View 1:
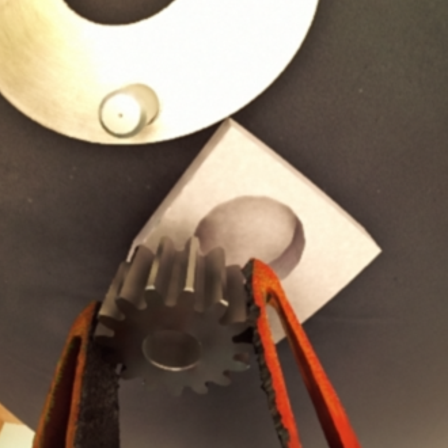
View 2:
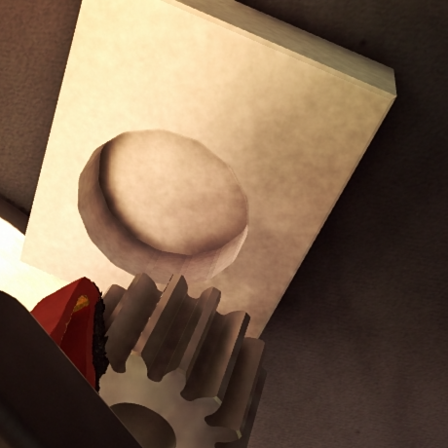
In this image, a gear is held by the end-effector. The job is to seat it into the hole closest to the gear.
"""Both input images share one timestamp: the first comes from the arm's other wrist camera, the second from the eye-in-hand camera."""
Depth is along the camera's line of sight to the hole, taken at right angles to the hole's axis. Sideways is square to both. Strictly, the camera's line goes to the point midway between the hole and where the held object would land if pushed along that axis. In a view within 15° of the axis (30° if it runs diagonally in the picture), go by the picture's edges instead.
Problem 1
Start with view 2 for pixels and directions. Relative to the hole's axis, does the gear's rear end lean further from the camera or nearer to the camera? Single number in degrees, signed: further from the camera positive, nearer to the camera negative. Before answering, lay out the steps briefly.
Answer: If it were straight, the gear would be seen about 43° from end-on
It's seen about 46° from end-on
Its rear end leans 46 - 43 = 3° further from the camera, so its leading end points nearer to the camera
Final answer: 3
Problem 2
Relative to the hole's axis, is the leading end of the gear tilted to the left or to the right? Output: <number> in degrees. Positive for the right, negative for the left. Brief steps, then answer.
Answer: Leading end at (177, 346)
20 mm back along its center line: (148, 411)
If it were straight, that would be at (153, 410)
The difference has a component of 4.2 px to the left
At about 4.88 px/mm, that's 4.2 / 4.88 = 0.9 mm
Its rear end leans asin(0.9 / 20) = 3° that way, so its leading end points to the right
Final answer: 3
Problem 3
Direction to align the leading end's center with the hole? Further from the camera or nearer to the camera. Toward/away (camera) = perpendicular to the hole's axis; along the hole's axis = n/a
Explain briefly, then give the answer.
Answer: View 2: leading end at (177, 346), hole at (160, 212)
View 1: leading end at (180, 292), hole at (249, 248)
Let g be the gap along the axis, d the offset away from view 2's camera, and s the offset to the right in view 2
s ≈ 17.0 mm
In view 2 it looks 25.0 mm out along the axis: 0.55 g + 0.83 d - 0.08 s = 25.0
In view 1 it looks 9.8 mm out along the axis: 0.56 g - 0.65 d + 0.51 s = 9.8
Solving: g = 22.0 mm, d = 17.2 mm
Final answer: Nearer
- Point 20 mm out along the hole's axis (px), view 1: (255, 282)
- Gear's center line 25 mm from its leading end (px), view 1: (172, 349)
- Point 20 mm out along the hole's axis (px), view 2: (135, 255)
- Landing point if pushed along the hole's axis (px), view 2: (198, 291)
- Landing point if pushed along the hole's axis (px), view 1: (184, 254)
